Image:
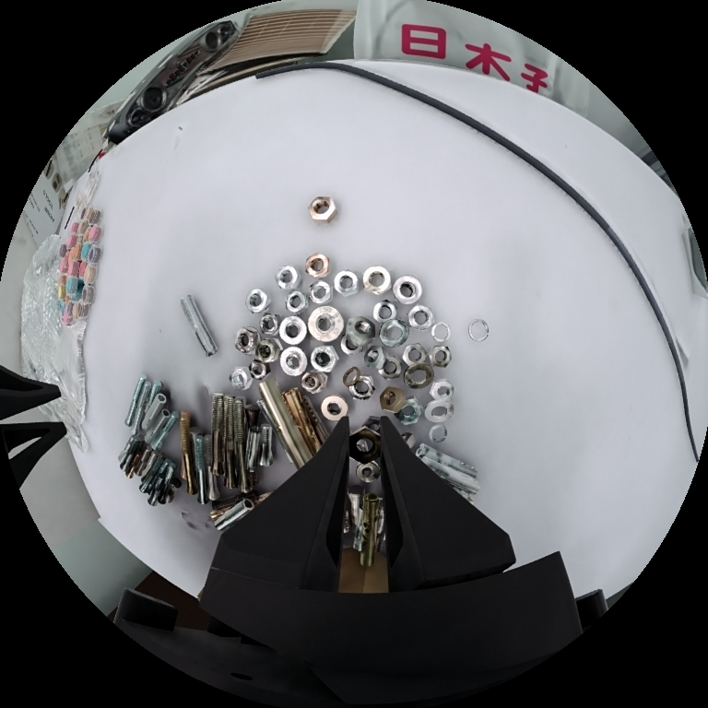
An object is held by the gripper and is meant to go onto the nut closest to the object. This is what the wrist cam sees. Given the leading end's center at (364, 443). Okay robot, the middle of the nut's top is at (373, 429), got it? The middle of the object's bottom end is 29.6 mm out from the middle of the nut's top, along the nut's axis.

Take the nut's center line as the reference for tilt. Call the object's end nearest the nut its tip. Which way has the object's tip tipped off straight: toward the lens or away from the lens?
Away from the lens, by 14°.
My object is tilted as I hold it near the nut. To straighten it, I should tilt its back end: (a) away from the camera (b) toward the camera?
a
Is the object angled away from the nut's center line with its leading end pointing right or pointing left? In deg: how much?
4° left
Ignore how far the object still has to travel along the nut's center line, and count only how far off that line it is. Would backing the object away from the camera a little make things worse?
No
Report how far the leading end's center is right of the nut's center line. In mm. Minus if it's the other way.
-4
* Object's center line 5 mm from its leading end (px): (364, 445)
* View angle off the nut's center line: 23°
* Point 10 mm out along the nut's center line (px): (372, 436)
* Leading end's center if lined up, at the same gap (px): (370, 453)
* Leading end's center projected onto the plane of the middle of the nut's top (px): (368, 421)
